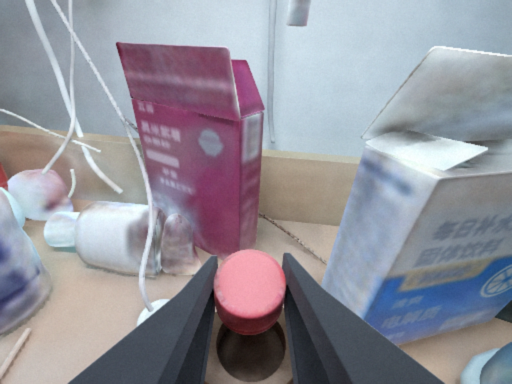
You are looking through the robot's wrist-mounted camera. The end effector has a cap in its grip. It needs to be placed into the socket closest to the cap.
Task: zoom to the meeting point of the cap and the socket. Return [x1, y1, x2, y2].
[130, 194, 320, 384]
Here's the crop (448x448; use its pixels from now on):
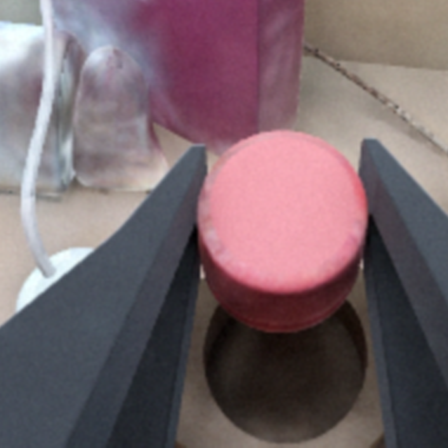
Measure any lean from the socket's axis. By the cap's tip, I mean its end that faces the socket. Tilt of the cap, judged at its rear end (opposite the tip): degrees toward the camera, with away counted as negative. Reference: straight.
10°
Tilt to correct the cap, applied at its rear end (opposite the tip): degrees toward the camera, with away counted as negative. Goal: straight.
-10°
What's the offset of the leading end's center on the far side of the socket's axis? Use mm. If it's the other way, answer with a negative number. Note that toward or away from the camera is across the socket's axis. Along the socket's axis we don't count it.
6.4
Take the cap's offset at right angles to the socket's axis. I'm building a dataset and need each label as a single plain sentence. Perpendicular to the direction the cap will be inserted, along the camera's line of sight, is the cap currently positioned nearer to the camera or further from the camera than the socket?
It is positioned further from the camera.
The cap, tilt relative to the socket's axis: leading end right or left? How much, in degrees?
0°
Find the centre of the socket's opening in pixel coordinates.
(285, 345)
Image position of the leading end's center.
(281, 244)
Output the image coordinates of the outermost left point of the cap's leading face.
(202, 239)
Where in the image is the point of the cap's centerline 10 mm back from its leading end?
(282, 220)
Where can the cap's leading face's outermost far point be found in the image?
(286, 173)
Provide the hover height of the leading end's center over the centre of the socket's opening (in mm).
25.2 mm
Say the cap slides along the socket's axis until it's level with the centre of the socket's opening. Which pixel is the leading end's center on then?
(277, 314)
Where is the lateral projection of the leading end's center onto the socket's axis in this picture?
(290, 275)
